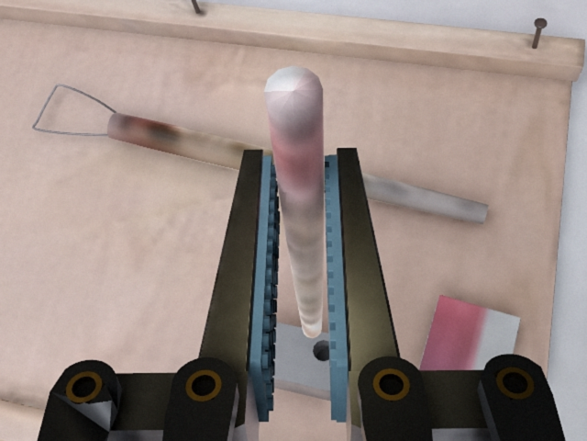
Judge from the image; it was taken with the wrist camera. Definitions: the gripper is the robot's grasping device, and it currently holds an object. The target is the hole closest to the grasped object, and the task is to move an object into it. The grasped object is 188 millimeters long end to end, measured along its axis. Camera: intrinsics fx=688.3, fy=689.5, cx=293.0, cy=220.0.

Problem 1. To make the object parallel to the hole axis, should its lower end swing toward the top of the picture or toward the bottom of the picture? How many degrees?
1° down

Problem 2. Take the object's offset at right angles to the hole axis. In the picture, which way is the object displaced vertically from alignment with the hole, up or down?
Up

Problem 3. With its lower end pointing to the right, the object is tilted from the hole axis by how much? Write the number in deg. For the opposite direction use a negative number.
-4
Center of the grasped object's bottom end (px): (312, 328)
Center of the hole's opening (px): (323, 350)
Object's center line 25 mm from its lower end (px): (310, 313)
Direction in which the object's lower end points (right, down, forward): [0.04, 0.38, 0.92]

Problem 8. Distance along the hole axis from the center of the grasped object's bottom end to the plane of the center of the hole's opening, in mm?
Unclear from nearly end-on: roughly 15 to 50 mm. A look from the side would help.
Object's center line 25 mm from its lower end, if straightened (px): (306, 313)
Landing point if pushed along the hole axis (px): (318, 346)
